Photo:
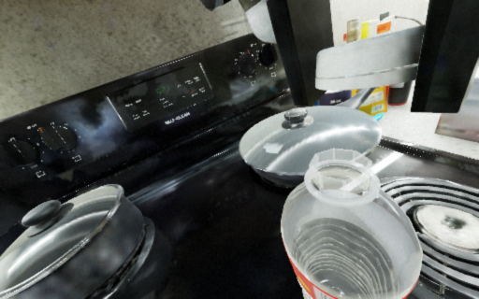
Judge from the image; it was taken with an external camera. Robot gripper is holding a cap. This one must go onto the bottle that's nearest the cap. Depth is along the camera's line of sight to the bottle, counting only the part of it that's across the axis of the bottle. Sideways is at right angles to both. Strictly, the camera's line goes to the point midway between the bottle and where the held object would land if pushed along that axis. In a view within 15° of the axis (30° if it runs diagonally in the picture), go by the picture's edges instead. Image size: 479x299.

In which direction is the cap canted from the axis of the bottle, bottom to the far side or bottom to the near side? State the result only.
Near side

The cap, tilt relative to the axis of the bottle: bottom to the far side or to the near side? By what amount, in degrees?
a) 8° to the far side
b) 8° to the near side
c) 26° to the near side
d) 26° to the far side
b
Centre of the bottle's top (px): [338, 162]
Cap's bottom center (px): [364, 80]
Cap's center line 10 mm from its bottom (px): [368, 44]
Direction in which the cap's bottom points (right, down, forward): [0.21, 0.89, 0.41]

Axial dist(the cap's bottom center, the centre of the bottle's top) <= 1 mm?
No
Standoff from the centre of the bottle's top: 32 mm
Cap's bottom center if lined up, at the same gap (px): [338, 88]
